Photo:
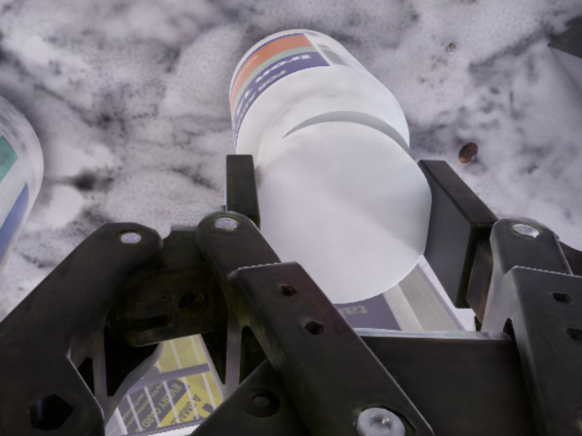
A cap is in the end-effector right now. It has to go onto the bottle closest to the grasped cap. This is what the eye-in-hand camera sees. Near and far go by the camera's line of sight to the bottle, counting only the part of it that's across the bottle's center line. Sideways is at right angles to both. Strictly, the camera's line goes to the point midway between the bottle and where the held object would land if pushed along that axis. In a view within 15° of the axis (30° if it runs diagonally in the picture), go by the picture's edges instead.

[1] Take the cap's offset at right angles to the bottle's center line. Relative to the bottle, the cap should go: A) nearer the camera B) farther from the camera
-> A
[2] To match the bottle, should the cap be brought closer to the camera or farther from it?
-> Closer
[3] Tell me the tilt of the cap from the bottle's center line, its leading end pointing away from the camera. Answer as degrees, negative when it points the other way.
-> 3
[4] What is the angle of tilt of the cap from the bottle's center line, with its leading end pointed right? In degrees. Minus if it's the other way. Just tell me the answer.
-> 0
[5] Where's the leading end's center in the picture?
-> [333, 205]
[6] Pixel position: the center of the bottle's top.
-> [339, 184]
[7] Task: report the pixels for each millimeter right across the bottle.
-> 3.8
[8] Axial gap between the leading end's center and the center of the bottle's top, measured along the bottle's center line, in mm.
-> 2.2 mm
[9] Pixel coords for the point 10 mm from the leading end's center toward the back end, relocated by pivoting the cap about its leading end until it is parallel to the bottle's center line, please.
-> [340, 223]
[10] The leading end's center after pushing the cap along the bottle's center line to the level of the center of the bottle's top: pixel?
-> [331, 202]
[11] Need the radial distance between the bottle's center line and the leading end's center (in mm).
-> 5.6 mm
